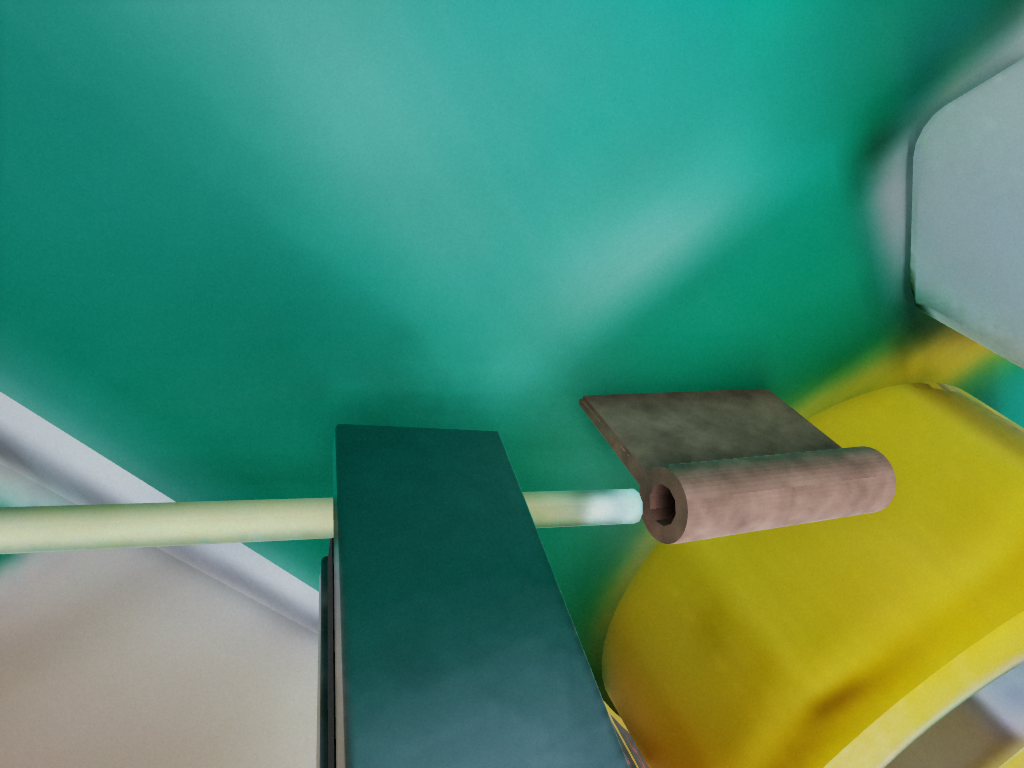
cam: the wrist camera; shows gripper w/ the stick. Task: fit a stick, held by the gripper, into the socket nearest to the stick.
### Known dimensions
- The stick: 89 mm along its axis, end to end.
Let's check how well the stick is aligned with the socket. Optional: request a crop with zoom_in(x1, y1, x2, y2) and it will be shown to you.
zoom_in(490, 380, 690, 580)
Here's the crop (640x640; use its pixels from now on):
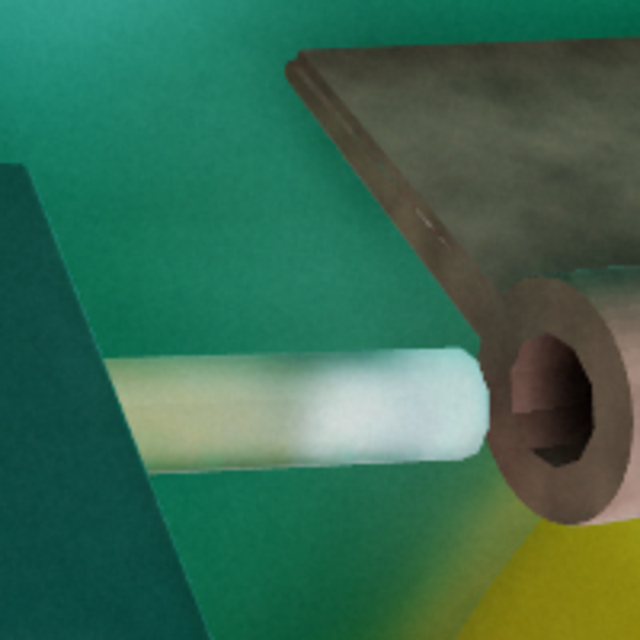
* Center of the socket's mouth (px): (551, 399)
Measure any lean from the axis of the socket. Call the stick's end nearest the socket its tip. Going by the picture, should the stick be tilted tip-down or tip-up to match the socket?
tip-up
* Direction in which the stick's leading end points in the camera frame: [0.94, 0.03, 0.34]
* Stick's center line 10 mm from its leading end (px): (275, 410)
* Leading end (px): (460, 403)
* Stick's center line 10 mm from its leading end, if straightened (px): (286, 425)
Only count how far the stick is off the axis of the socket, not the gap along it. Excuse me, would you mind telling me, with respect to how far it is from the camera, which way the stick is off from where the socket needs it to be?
Too far from the camera
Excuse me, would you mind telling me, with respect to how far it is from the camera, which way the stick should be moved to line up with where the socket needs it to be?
Nearer the camera
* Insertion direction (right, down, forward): [0.90, -0.03, 0.44]
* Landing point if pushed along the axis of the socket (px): (487, 400)
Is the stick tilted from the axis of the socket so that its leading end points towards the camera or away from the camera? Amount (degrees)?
Towards, 5°
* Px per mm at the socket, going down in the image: 21.6
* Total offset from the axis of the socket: 5.1 mm
